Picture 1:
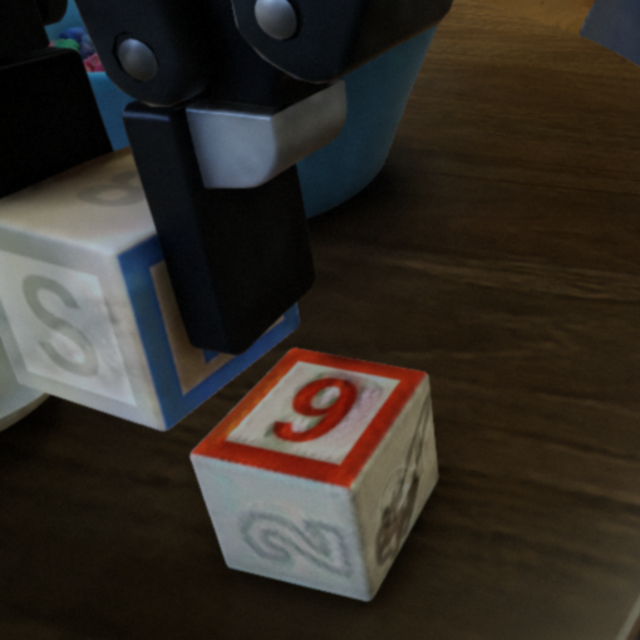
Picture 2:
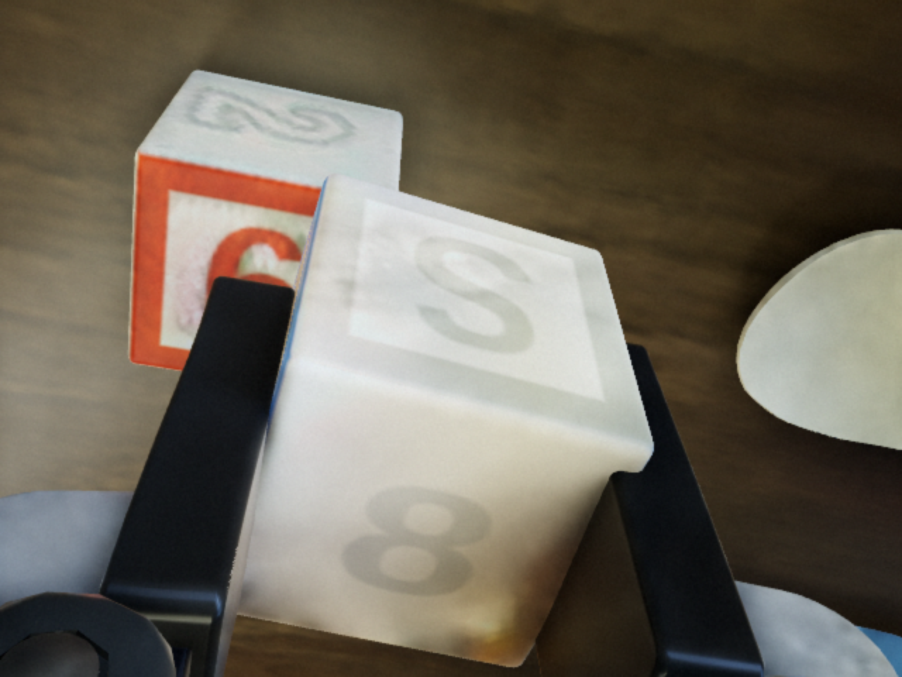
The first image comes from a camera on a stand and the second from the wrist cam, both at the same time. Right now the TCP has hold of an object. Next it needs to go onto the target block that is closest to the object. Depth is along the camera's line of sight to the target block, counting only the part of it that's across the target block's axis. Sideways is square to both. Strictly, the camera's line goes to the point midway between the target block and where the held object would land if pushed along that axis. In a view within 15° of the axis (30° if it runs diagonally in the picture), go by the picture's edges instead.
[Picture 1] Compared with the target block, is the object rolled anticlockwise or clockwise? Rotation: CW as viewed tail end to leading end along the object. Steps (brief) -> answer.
Across its leading end, its midline runs from (88, 410) to (237, 308)
Matched to the target block, that would run from (97, 413) to (229, 306)
So it's rolled about 6° clockwise
Answer: Clockwise
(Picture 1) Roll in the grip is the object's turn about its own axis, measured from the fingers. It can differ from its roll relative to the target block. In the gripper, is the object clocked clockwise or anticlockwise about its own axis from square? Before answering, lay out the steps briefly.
Across its leading end, its midline runs from (88, 410) to (237, 308)
Square in the fingers, that would run from (97, 413) to (230, 306)
So it's rolled about 6° clockwise
Answer: Clockwise
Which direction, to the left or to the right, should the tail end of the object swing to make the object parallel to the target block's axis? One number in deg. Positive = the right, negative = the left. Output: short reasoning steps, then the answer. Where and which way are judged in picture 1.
Leading end at (170, 354)
20 mm back along its center line: (138, 248)
If it were straight, that would be at (135, 249)
The difference has a component of 3.4 px to the right
At about 7.92 px/mm, that's 3.4 / 7.92 = 0.4 mm
Its tail end leans asin(0.4 / 20) = 1° that way, so its leading end points to the left
Answer: -1
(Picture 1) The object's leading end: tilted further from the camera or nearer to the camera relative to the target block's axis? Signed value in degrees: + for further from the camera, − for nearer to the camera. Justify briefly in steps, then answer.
Leading end at (170, 354)
20 mm back along its center line: (138, 248)
If it were straight, that would be at (135, 249)
The difference has a component of 0.8 px further from the camera
At about 3.04 px/mm, that's 0.8 / 3.04 = 0.3 mm
Its tail end leans asin(0.3 / 20) = 1° that way, so its leading end points nearer to the camera
Answer: -1
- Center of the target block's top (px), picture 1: (317, 408)
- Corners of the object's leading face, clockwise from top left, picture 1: (16, 386), (174, 291), (303, 326), (165, 436)
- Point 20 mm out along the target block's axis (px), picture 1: (297, 317)
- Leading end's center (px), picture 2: (424, 324)
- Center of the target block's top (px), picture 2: (255, 287)
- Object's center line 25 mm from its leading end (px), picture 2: (424, 491)
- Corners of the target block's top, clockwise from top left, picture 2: (132, 148), (400, 198), (357, 403), (124, 367)
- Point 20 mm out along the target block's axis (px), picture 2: (227, 386)
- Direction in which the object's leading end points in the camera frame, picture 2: [-0.02, -0.57, 0.82]
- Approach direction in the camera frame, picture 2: [-0.03, -0.55, 0.83]
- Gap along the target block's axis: 14.3 mm
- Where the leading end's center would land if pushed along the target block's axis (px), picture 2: (423, 259)
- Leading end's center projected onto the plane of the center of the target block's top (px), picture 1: (192, 419)
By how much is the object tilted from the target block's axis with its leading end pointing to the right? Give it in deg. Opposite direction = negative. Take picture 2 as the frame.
0
